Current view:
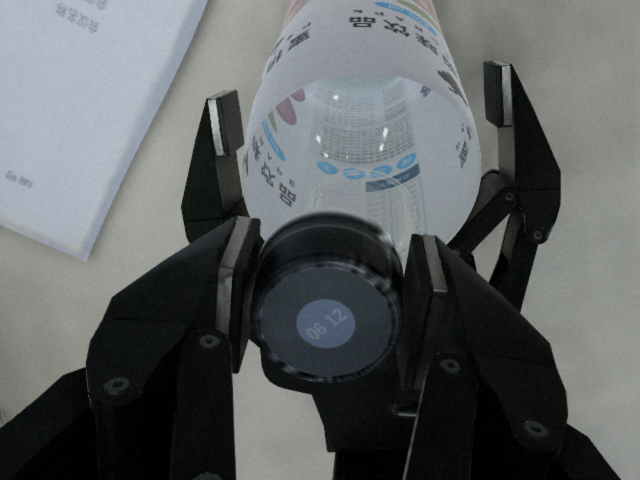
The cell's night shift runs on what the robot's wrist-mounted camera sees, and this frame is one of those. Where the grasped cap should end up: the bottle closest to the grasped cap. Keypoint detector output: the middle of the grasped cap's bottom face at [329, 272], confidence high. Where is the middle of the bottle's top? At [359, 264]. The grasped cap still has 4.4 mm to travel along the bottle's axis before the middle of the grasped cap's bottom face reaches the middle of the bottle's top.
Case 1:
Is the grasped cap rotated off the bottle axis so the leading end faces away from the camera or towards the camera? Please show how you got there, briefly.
If it were straight, the grasped cap would be seen about 37° from end-on
It's seen about 30° from end-on
Its back end leans 37 - 30 = 7° towards the camera, so its leading end points away from the camera
So: Away
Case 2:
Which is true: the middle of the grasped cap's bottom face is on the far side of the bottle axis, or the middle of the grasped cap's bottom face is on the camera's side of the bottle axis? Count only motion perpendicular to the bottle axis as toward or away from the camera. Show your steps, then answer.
Leading end at [329, 272], bottle at [359, 264]
Gap along the axis ≈ 4.4 mm
Pushed straight on, it lands at [330, 260]
Its miss has a component of 2.2 px towards the camera
Scale that way ≈ 3.61 px/mm
Offset = 2.2 / 3.61 = 0.6 mm
So: Camera's side
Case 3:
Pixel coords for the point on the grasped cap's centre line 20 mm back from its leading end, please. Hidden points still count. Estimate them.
[326, 324]
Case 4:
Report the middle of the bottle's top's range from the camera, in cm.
15.6 cm
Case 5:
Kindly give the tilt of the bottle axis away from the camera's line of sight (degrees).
36 degrees
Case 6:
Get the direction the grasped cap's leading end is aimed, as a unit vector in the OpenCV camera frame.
[0.05, -0.46, 0.89]
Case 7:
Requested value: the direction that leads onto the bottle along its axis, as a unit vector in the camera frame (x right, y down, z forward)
[0.05, -0.56, 0.83]
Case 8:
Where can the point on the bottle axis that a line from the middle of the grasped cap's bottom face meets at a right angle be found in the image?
[359, 275]
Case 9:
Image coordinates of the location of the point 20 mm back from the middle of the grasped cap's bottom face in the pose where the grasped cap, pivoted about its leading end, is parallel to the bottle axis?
[325, 333]
